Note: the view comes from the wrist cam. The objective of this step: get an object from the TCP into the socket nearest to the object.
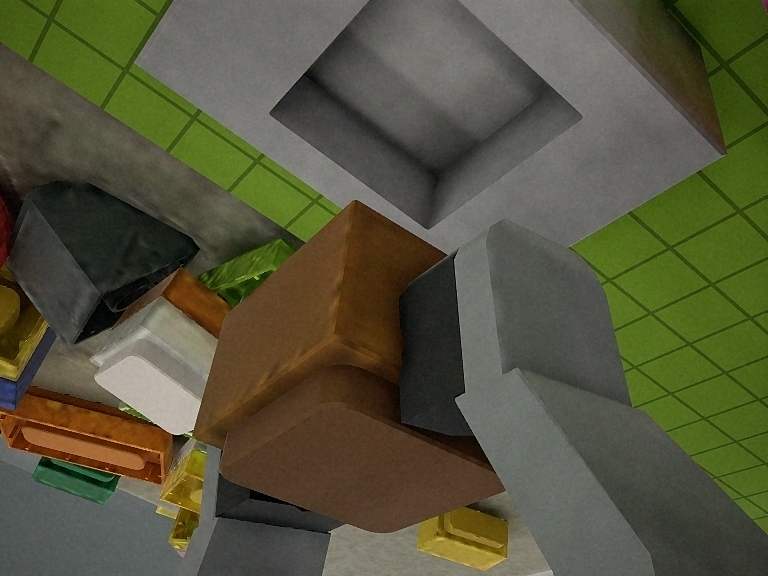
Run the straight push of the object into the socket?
No. Tilt the object's back end 4 degrees left and 2 degrees closer to the camera, pivoting on its leading end. Shift the object 12.3 mm closer to the camera. Then guide it straight in.
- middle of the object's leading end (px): [380, 315]
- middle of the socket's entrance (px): [420, 115]
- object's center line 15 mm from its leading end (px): [369, 412]
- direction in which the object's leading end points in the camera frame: [0.09, -0.78, 0.62]
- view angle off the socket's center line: 36 degrees
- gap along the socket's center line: 29.0 mm
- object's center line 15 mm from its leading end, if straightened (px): [361, 408]
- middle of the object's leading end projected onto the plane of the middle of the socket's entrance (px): [408, 177]
